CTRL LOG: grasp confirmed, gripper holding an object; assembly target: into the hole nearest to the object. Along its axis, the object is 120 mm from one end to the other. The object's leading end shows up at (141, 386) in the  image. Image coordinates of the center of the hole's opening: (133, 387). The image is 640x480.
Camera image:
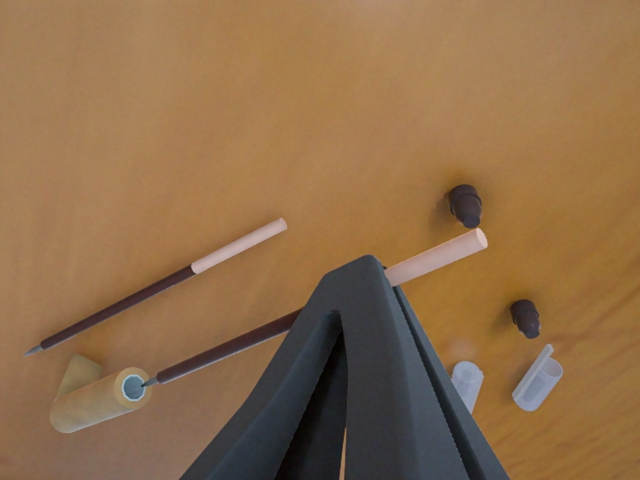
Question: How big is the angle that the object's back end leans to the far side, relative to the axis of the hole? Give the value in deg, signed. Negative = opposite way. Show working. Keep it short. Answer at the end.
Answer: If it were straight, the object would be seen about 33° from end-on
It's seen about 32° from end-on
Its back end leans 33 - 32 = 1° to the near side, so its leading end points to the far side
Final answer: -1
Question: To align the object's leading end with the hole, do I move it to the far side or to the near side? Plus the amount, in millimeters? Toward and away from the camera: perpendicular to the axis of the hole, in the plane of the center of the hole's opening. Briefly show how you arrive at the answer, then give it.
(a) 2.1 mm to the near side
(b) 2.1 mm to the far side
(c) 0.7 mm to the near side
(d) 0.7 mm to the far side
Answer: Leading end at (141, 386), hole at (133, 387)
Gap along the axis ≈ 0.6 mm
Pushed straight in, it lands at (140, 386)
Its miss has a component of 6.2 px to the far side
Scale that way ≈ 2.92 px/mm
Offset = 6.2 / 2.92 = 2.1 mm
Final answer: a
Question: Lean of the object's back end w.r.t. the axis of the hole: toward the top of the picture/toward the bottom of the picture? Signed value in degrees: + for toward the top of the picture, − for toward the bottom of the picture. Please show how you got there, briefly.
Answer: Leading end at (141, 386)
50 mm back along its center line: (242, 342)
If it were straight, that would be at (244, 345)
The difference has a component of 3.9 px toward the top of the picture
At about 3.86 px/mm, that's 3.9 / 3.86 = 1.0 mm
Its back end leans asin(1.0 / 50) = 1° that way, so its leading end points toward the bottom of the picture
Final answer: +1
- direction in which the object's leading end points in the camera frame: [-0.72, 0.39, 0.58]
